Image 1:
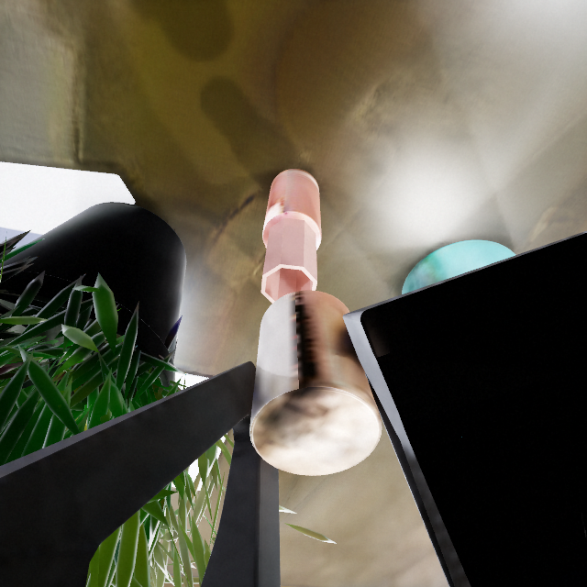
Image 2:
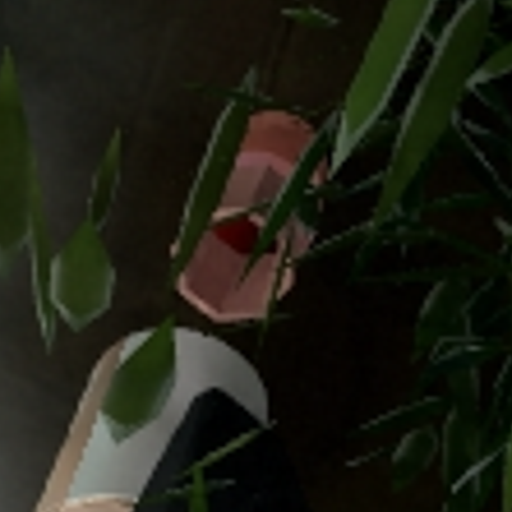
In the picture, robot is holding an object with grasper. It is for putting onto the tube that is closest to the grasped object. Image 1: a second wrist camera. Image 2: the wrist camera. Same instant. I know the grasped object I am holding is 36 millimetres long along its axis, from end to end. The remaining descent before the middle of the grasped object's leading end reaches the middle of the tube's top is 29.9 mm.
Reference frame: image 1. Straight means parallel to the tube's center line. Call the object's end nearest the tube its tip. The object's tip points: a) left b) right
a
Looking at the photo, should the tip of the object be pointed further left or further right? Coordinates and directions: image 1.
It should be pointed further right.
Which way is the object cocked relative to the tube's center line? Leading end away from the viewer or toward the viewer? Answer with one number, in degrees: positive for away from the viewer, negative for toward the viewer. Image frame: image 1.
11
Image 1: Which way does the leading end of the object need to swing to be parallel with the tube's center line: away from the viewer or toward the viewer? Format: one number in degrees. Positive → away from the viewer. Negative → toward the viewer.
-11
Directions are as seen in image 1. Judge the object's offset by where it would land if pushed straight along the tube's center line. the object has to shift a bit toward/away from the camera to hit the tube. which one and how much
away, 9.8 mm
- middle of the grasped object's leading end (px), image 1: [307, 329]
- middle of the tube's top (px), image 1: [288, 287]
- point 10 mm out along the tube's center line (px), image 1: [287, 306]
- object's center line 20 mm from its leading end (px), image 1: [311, 379]
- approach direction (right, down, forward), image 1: [0.03, -0.65, 0.76]
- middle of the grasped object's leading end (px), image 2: [178, 400]
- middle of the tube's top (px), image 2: [231, 265]
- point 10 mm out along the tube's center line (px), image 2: [223, 285]
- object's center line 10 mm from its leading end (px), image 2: [166, 444]
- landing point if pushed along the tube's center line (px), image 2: [210, 325]
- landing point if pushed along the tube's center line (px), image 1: [307, 265]
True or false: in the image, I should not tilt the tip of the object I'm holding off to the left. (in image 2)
True
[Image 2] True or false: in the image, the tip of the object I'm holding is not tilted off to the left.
False
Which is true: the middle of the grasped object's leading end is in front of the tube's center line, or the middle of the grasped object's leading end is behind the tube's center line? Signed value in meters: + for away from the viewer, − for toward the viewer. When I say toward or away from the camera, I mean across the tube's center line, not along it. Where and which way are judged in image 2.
0.0116
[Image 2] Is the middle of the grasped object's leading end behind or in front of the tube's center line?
behind
